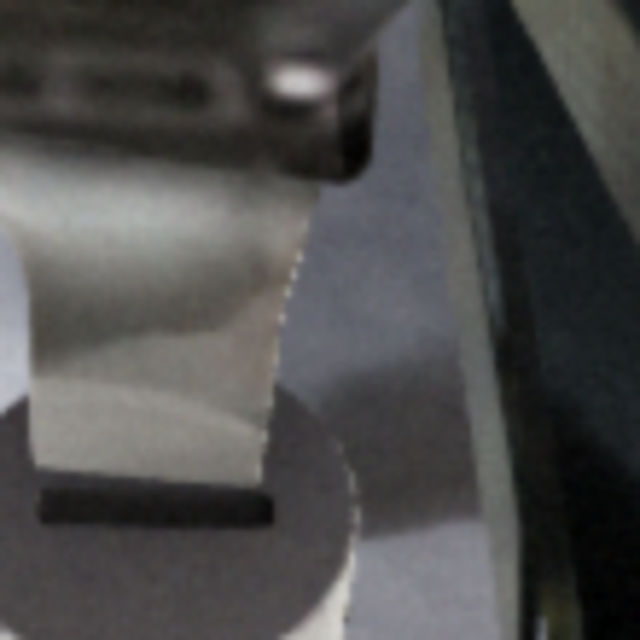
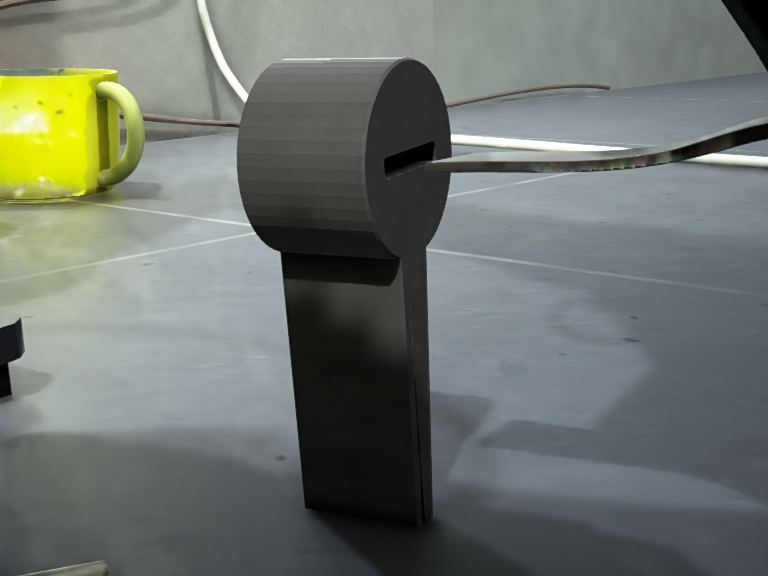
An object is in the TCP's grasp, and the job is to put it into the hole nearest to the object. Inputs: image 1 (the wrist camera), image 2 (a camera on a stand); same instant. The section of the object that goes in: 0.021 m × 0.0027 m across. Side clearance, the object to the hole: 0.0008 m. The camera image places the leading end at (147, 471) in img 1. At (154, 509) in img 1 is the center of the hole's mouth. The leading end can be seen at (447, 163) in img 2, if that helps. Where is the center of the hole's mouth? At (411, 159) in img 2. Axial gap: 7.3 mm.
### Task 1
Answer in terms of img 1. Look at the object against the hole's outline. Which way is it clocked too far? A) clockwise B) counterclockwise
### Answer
A

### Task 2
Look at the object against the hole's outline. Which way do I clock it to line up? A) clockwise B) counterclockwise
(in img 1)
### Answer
B

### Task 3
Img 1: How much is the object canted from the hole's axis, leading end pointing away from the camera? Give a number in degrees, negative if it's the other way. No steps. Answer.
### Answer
0

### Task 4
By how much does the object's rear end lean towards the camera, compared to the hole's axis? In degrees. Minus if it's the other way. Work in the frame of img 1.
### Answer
0

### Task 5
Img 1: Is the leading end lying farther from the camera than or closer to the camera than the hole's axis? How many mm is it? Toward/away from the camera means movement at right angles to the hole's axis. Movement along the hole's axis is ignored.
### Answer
farther, 0.6 mm

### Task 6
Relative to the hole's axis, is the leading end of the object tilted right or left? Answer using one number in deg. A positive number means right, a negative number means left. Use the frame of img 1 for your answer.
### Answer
0

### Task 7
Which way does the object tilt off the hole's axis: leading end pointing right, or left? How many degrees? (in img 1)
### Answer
0°

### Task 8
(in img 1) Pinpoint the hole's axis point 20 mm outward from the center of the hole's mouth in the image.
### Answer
(147, 414)

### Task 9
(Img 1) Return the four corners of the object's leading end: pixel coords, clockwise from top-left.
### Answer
(38, 452), (260, 468), (258, 488), (34, 471)

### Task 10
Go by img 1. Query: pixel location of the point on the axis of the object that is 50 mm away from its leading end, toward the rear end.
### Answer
(128, 167)

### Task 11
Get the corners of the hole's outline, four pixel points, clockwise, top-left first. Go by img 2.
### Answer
(383, 158), (435, 139), (436, 161), (385, 181)

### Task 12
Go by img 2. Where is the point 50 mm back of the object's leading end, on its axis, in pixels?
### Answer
(714, 169)

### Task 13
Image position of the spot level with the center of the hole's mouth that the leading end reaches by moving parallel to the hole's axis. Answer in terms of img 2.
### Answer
(412, 162)

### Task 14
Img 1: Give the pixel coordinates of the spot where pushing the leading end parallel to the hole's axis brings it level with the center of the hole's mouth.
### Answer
(149, 504)

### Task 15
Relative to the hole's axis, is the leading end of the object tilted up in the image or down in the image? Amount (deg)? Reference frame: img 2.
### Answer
0°

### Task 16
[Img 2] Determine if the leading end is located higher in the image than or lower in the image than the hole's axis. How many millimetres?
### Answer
lower, 0.4 mm
